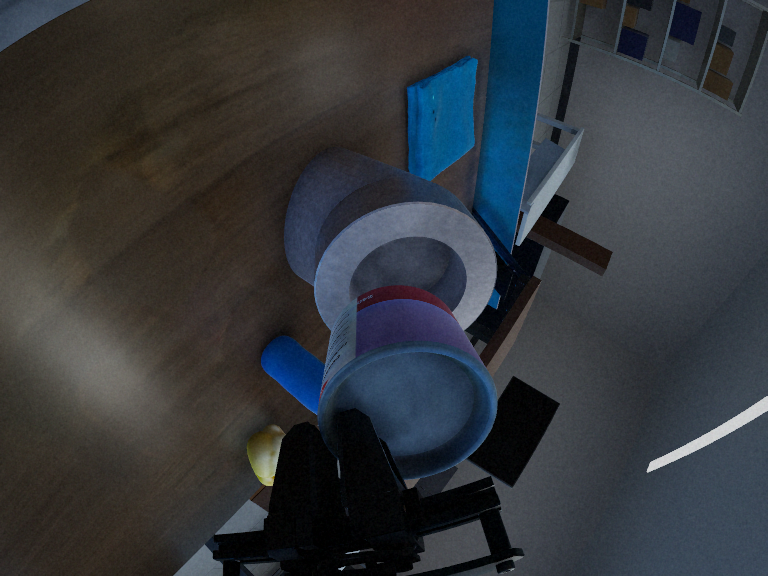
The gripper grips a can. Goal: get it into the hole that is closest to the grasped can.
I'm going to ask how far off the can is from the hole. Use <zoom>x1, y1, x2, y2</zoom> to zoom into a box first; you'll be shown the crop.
<zoom>200, 170, 570, 540</zoom>
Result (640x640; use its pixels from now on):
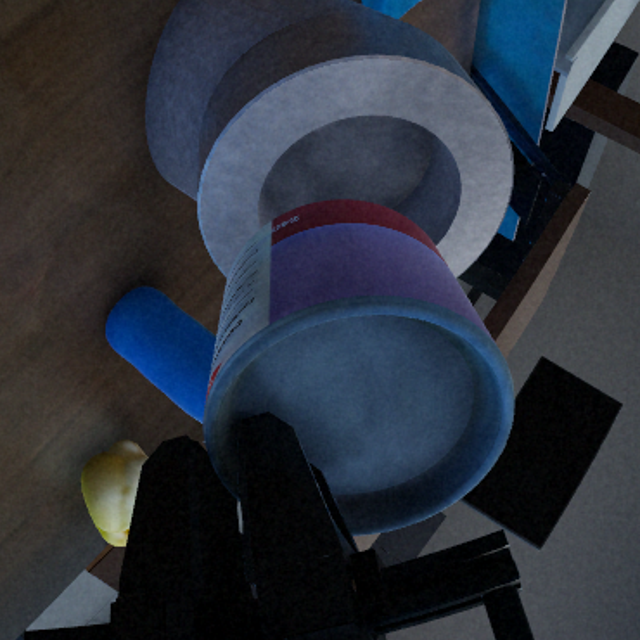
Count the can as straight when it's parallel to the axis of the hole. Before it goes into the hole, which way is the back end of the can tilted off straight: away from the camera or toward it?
The back end is tilted 15.0° toward the camera.
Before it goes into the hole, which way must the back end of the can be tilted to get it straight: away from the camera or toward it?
The back end must be tilted 15.0° away from the camera.
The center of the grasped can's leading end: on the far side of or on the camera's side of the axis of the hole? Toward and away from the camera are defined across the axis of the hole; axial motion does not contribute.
far side
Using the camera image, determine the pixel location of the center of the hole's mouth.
[362, 207]
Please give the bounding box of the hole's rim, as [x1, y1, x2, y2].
[258, 115, 461, 283]
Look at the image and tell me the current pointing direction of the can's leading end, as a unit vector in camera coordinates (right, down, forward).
[-0.07, -0.37, 0.93]
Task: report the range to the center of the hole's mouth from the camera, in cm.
20.5 cm
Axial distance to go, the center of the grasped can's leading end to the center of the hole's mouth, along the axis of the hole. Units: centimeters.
3.50 cm
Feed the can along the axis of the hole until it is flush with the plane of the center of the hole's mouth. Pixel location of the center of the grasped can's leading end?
[320, 227]
